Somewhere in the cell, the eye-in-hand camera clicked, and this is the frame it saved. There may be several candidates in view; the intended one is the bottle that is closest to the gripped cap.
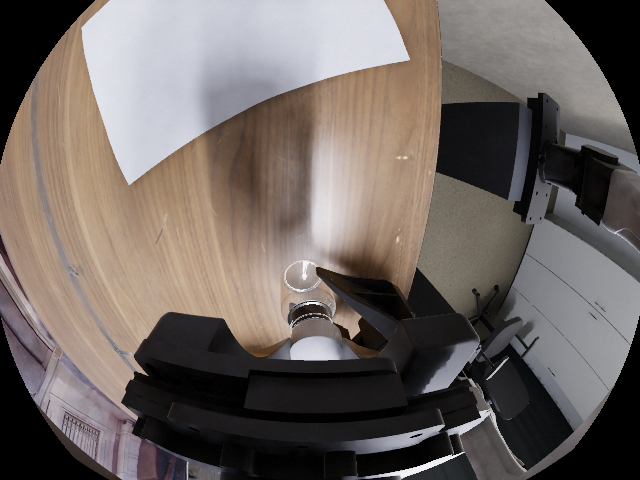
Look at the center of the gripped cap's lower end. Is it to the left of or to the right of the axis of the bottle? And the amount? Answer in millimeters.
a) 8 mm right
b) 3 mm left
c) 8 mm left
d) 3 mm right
d
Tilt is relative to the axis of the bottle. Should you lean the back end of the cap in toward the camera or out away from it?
away
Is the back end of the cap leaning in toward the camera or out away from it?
toward
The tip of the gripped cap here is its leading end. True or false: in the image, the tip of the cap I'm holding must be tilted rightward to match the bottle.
False
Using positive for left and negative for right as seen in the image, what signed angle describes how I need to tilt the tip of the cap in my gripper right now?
7°
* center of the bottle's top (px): [313, 333]
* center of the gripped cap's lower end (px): [317, 338]
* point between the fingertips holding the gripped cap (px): [314, 342]
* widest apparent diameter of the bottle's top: 44 px
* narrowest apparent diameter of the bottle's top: 27 px
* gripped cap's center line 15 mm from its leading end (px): [317, 352]
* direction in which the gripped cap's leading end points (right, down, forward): [-0.02, -0.32, 0.95]
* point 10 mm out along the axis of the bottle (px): [314, 344]
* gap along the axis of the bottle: 4 mm
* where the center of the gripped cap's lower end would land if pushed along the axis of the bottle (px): [316, 333]
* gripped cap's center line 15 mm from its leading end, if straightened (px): [320, 353]
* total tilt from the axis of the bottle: 11 degrees
